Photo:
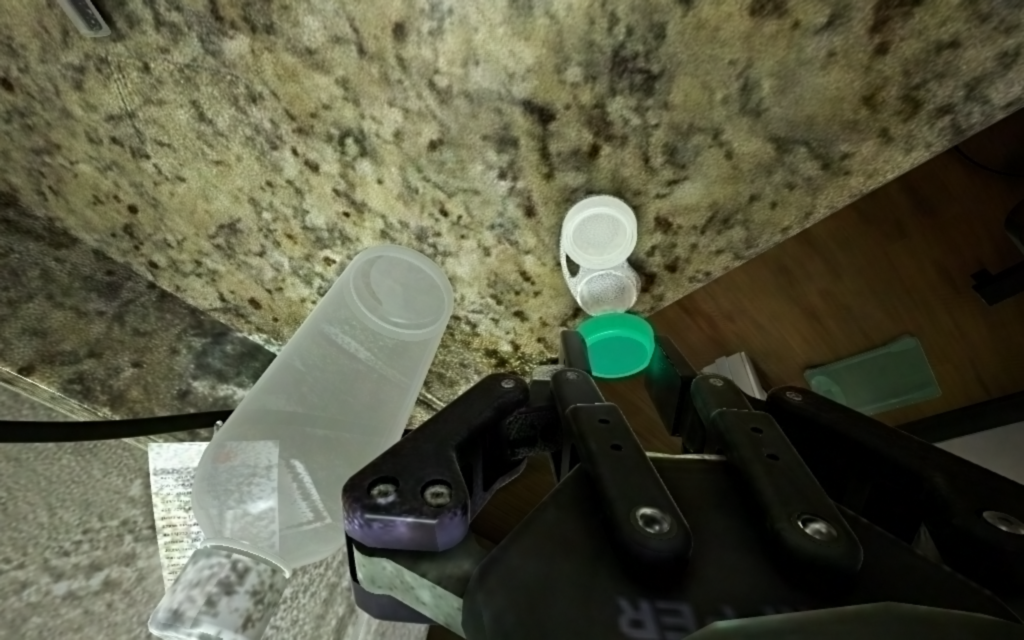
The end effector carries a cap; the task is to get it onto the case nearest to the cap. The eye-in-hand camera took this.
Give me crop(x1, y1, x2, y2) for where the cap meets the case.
crop(510, 200, 690, 380)
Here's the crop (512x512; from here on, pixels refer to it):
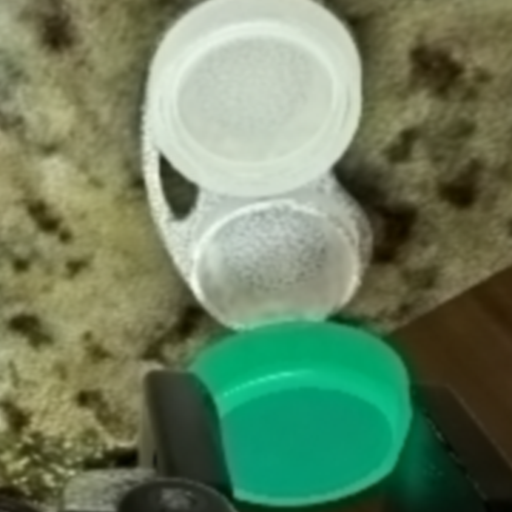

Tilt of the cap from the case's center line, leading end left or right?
left

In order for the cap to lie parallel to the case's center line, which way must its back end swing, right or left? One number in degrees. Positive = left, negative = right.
4

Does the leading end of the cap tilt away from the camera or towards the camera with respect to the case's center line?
towards

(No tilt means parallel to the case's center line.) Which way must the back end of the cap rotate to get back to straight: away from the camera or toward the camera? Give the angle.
Toward the camera, 7°

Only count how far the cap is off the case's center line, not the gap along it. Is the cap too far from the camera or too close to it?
Too close to the camera, by 7 mm.

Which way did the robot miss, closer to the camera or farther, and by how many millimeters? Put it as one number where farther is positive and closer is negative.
-7 mm
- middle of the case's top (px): (273, 271)
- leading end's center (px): (290, 395)
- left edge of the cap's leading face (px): (177, 405)
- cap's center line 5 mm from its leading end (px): (294, 424)
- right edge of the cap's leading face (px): (408, 385)
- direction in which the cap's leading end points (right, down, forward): [0.05, -0.75, 0.66]
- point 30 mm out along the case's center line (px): (278, 398)
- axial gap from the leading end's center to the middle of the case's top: 37 mm
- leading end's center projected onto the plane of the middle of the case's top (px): (283, 235)
